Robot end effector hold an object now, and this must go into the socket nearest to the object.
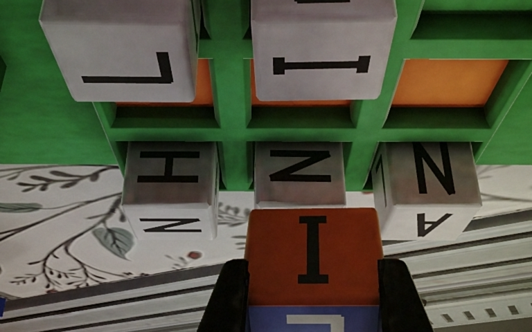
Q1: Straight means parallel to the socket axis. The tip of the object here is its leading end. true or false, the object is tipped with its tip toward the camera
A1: false

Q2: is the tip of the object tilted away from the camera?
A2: yes

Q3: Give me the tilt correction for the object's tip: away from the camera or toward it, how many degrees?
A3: Toward the camera, 26°

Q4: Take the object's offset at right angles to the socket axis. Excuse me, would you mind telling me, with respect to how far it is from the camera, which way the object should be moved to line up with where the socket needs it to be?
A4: Farther from the camera

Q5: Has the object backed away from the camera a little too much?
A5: No

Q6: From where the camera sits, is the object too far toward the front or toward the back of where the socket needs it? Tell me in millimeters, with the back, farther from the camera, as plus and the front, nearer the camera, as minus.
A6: -6 mm

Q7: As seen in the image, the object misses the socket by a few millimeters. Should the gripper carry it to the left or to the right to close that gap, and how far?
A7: To the left, 1 mm

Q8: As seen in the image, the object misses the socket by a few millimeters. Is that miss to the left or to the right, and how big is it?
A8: To the right, 1 mm

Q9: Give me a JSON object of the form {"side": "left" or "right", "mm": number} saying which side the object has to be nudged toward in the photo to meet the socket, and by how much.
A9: {"side": "left", "mm": 1}

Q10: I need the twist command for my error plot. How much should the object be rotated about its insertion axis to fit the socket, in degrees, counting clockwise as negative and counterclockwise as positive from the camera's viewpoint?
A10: -5°

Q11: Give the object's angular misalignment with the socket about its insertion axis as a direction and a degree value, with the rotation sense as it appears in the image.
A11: anticlockwise 5 deg
